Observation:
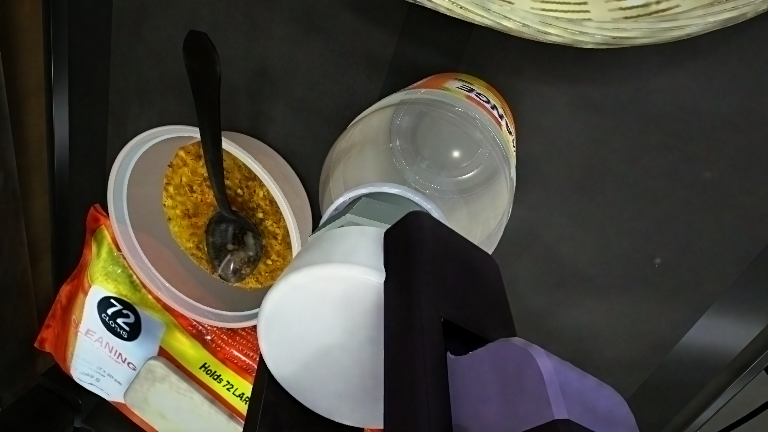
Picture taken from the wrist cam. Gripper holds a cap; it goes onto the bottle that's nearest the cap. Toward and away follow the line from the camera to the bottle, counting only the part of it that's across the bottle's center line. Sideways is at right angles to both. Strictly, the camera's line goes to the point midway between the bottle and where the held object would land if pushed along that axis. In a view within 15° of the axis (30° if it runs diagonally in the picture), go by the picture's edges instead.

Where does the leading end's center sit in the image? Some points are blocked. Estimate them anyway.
(370, 305)
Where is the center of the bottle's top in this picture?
(363, 277)
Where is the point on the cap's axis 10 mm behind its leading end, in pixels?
(355, 340)
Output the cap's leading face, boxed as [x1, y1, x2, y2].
[287, 225, 460, 375]
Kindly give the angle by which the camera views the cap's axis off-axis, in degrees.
39°
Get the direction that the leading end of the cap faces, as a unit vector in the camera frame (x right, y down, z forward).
[0.23, -0.41, 0.88]
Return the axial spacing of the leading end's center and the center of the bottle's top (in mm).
9 mm
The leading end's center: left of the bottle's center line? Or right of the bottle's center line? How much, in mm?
right, 4 mm
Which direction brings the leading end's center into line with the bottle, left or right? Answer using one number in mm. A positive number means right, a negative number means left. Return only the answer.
-4
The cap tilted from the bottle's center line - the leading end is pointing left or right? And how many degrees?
left, 3°
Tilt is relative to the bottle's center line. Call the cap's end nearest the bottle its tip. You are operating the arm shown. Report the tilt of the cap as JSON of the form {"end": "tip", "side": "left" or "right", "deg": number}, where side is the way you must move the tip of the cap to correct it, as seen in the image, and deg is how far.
{"end": "tip", "side": "right", "deg": 3}
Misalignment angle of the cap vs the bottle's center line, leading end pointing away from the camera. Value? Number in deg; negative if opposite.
0
